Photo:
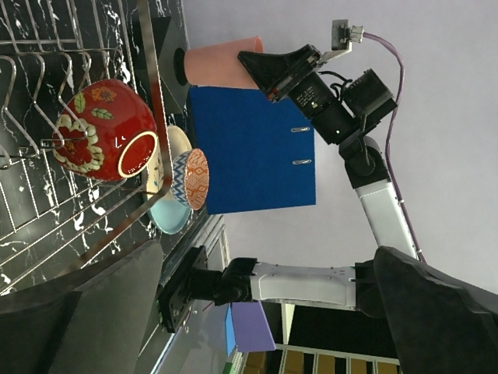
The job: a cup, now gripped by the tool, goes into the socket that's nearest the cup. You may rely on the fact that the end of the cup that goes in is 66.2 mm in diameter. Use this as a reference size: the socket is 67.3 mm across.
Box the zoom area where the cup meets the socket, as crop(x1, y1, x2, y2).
crop(130, 10, 250, 130)
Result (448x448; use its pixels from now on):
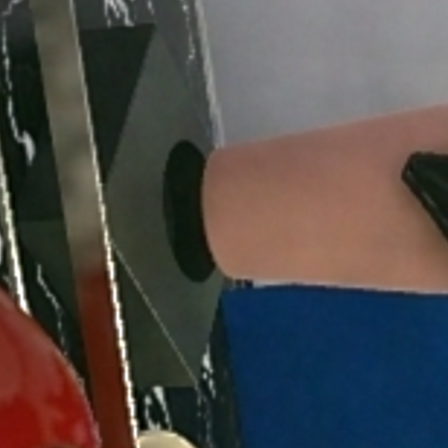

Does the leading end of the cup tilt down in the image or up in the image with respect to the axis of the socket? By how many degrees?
0.3° up

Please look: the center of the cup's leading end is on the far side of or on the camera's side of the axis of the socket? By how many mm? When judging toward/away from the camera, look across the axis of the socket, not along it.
Can't tell exactly from this view: somewhere between 18 mm to the camera's side and 3 mm to the camera's side. I'd look again from closer, or from another side.

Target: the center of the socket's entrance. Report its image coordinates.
[192, 212]

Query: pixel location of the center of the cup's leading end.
[225, 213]

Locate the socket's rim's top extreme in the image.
[184, 140]

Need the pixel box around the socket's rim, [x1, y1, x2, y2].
[162, 140, 220, 283]

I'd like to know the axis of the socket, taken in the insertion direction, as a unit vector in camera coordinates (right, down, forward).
[-0.97, -0.02, 0.25]

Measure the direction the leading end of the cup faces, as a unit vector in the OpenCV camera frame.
[-0.97, -0.03, 0.24]

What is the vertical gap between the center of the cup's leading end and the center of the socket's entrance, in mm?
20

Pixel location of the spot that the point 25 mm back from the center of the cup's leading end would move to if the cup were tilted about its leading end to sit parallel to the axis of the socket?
[274, 210]

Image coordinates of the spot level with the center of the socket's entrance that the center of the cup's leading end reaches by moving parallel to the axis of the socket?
[187, 216]
